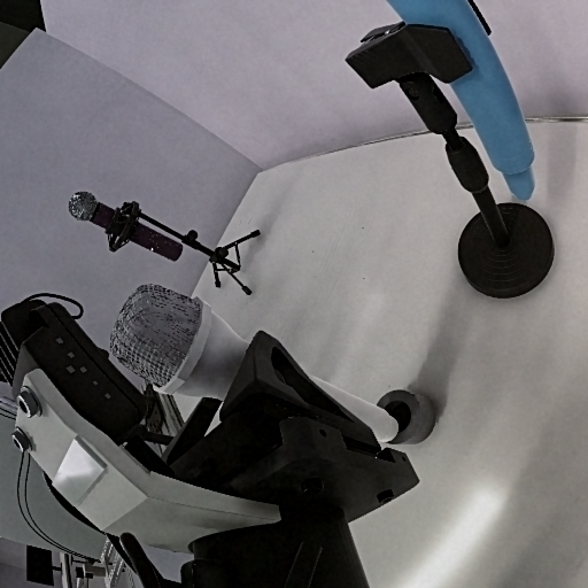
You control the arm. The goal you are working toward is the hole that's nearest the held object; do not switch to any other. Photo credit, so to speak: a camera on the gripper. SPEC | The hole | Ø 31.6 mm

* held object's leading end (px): (387, 429)
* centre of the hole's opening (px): (395, 416)
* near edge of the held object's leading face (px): (398, 430)
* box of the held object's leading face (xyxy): [376, 416, 399, 441]
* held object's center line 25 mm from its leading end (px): (373, 424)
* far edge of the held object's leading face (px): (376, 427)
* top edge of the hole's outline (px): (398, 400)
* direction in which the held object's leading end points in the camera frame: [0.69, 0.48, 0.54]
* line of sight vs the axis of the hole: 28°
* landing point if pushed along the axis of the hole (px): (389, 429)
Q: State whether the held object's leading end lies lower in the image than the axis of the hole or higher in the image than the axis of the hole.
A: lower
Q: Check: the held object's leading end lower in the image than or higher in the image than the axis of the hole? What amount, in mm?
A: lower, 12.6 mm
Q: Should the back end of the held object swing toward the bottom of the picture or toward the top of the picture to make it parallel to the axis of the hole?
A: down
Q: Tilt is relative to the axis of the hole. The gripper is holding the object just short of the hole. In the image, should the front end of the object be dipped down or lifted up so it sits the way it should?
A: up
